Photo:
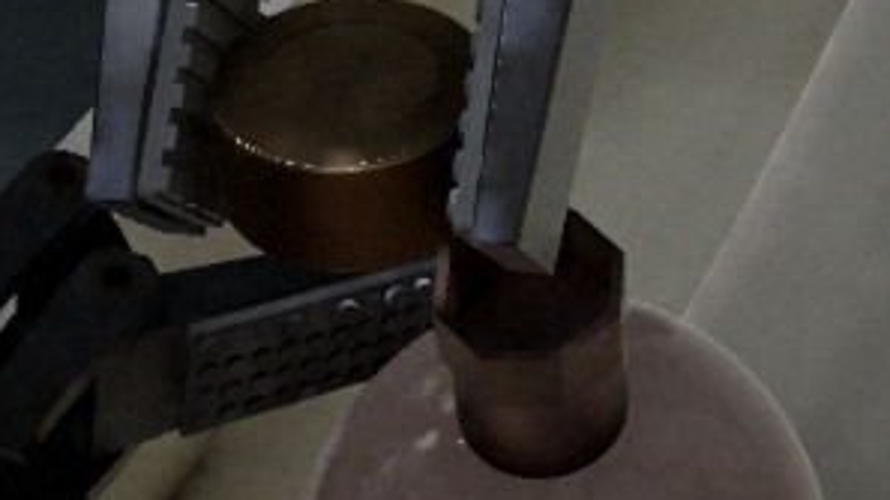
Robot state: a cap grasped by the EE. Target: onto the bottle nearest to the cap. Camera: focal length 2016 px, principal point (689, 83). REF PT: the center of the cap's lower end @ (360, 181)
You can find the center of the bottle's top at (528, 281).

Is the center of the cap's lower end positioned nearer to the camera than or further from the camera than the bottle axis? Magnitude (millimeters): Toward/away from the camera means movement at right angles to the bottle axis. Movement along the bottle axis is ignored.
nearer, 2 mm
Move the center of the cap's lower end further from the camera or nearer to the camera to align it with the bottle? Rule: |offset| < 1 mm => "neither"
further
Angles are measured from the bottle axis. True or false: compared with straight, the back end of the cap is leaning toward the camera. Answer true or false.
false
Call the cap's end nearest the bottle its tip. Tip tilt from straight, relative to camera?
10° toward the camera.
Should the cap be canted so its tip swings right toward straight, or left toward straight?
Right
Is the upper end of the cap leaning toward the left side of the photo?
No
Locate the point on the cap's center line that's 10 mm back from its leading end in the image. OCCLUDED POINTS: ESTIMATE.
(352, 108)
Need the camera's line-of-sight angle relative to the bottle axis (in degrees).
36°
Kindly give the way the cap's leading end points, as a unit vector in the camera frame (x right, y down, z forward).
[-0.02, 0.78, 0.62]
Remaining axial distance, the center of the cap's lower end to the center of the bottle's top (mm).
25 mm
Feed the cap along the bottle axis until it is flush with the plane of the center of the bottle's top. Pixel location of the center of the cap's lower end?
(387, 317)
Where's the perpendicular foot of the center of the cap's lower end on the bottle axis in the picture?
(512, 143)
